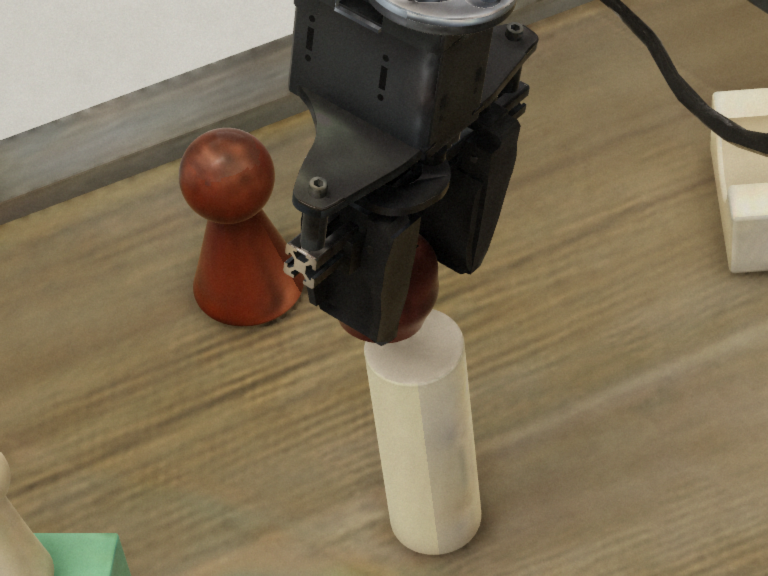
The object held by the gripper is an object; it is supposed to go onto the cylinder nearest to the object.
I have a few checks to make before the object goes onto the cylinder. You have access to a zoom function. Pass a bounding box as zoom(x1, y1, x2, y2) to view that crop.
zoom(200, 150, 480, 430)
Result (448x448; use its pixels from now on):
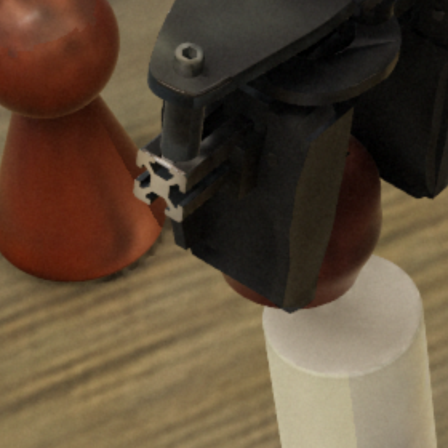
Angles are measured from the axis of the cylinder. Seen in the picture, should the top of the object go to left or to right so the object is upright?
left
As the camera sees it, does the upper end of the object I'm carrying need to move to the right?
No
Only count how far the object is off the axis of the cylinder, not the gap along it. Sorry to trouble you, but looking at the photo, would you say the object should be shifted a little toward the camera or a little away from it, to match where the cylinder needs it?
toward
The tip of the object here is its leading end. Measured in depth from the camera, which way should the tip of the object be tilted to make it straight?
Away from the camera
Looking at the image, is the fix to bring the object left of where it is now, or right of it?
The fix is to bring it right.
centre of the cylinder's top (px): (342, 310)
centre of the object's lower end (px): (289, 263)
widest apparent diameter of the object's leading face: 144 px
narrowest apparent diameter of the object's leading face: 93 px
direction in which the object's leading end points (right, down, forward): [-0.04, 0.77, 0.64]
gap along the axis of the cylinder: 12.4 mm
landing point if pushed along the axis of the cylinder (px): (295, 306)
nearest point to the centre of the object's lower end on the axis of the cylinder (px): (337, 267)
